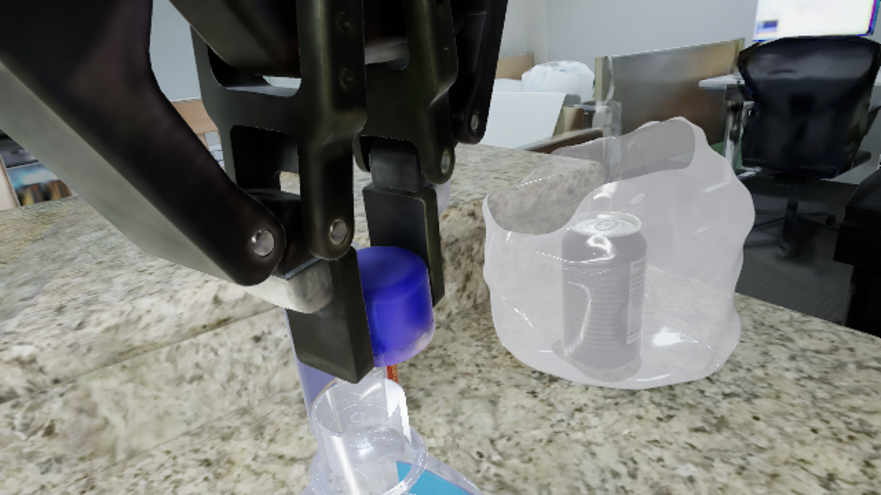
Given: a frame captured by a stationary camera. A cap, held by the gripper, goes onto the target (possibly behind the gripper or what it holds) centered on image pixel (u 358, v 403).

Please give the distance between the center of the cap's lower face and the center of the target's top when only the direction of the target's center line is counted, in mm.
12.3
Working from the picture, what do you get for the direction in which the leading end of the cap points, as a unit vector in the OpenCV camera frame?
[0.08, 0.88, 0.47]
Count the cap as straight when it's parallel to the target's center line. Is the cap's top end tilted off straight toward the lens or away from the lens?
Toward the lens, 6 degrees.
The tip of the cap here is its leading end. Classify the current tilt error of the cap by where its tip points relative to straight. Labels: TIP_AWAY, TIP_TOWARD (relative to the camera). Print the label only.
TIP_AWAY
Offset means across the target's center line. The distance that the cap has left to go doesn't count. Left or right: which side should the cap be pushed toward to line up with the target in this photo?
left
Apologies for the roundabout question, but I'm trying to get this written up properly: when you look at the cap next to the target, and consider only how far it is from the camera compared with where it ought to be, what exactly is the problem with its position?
It's too far from the camera
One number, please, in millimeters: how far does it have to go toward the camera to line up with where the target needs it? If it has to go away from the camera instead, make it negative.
+14.0 mm
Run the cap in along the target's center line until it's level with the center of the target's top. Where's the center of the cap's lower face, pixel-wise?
[387, 367]
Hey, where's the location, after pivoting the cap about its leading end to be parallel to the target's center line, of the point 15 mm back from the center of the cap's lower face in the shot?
[374, 285]
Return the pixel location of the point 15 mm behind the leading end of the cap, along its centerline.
[374, 288]
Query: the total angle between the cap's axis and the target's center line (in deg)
6
